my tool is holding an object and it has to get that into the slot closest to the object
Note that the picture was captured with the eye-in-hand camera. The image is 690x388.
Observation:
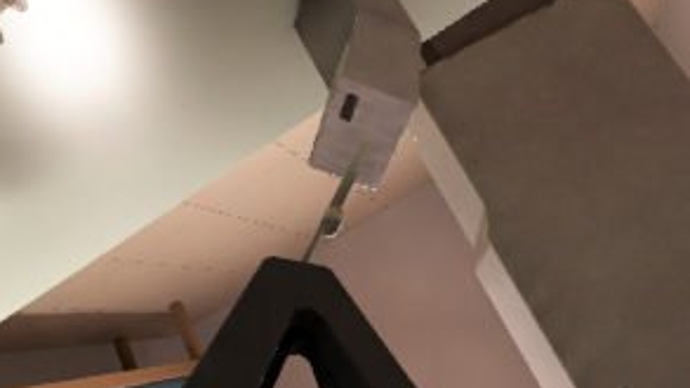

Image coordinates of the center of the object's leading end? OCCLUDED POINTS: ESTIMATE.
(366, 144)

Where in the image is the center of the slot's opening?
(348, 107)

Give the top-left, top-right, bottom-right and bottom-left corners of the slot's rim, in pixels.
(347, 92), (360, 97), (349, 122), (337, 117)

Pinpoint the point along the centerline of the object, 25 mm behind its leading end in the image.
(345, 187)

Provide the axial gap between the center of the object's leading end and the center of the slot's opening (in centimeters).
1.61

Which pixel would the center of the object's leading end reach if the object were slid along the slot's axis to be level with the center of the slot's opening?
(370, 117)

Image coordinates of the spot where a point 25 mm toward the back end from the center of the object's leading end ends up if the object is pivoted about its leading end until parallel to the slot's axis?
(358, 194)

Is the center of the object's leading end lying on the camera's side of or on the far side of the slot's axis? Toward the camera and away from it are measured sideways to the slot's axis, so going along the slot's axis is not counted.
Far side

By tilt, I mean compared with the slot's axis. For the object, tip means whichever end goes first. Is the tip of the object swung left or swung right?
It's swung right.

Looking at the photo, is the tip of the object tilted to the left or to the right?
To the right.

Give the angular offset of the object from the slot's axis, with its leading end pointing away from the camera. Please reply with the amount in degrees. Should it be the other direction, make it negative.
3

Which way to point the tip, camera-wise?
Toward the camera.

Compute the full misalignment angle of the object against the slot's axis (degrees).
9
